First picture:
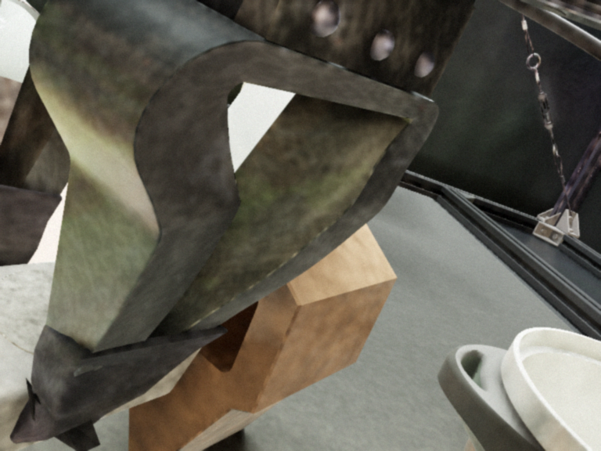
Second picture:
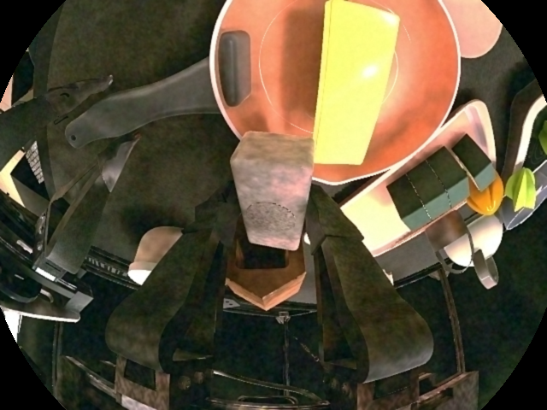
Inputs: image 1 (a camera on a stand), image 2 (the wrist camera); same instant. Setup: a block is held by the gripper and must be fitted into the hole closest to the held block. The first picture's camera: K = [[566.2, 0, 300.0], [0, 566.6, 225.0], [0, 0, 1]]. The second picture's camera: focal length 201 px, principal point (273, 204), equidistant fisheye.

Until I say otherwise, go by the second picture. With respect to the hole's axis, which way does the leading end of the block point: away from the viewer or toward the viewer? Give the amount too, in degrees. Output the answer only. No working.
0.4 deg away
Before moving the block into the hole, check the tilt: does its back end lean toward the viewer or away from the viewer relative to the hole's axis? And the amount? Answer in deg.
0.4 deg toward
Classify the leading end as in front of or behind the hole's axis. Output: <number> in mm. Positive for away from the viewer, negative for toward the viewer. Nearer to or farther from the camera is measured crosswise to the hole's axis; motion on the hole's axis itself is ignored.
+11.0
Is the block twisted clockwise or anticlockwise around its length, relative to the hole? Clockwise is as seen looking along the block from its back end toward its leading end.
clockwise
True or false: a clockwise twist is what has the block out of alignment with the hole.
True
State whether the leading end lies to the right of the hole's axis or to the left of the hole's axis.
right
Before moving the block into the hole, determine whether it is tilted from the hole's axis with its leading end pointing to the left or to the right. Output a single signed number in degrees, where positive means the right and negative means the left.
+0.1
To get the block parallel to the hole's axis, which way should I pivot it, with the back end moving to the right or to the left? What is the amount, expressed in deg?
0.1 deg right
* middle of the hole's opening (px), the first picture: (198, 299)
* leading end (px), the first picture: (158, 320)
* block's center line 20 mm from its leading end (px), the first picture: (87, 337)
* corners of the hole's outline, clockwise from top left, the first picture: (171, 225), (262, 294), (227, 378), (144, 304)
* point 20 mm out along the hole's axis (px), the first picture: (128, 314)
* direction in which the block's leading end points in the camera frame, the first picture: [0.56, -0.04, 0.83]
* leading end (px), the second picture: (275, 233)
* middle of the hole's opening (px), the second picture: (262, 251)
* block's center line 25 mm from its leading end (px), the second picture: (275, 208)
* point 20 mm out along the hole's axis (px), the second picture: (259, 234)
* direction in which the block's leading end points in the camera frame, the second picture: [0.01, 0.61, 0.79]
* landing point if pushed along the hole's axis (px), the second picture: (275, 234)
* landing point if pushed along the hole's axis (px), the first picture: (161, 320)
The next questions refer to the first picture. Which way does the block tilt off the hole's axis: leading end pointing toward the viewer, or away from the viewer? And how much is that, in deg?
0.3 deg away
